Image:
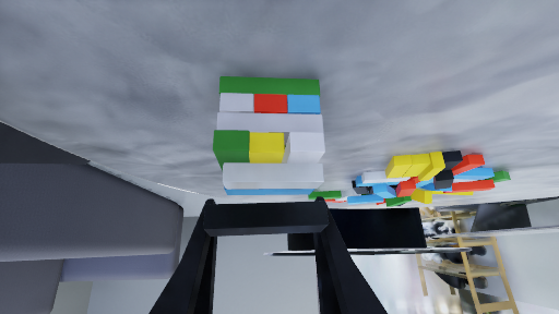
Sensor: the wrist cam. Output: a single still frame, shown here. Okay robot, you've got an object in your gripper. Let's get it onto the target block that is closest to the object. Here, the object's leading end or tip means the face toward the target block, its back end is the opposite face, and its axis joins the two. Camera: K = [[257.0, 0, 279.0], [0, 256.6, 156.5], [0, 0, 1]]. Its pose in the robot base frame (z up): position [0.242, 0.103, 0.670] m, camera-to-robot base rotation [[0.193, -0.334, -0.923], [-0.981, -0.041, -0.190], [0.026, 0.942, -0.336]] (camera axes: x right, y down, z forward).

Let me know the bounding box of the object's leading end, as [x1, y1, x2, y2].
[204, 200, 326, 214]

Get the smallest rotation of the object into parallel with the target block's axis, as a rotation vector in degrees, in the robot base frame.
[0, -8, 0]

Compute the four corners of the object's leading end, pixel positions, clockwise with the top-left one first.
[204, 203], [326, 200], [318, 211], [211, 214]

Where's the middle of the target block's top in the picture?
[266, 158]

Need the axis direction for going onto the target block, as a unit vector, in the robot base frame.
[0.00, 0.00, -1.00]

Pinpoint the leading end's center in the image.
[266, 207]

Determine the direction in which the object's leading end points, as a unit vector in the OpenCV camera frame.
[-0.05, -0.88, 0.47]

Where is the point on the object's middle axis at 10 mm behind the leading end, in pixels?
[266, 230]

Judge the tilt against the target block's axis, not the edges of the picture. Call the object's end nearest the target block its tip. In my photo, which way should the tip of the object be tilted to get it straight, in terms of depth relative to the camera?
Toward the camera

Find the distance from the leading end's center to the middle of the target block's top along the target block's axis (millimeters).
24 mm

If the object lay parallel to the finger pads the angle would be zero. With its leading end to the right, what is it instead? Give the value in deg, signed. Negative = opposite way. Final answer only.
-1

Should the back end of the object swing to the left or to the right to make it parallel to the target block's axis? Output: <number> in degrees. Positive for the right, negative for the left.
-1

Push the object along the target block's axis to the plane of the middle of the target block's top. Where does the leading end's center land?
[265, 158]
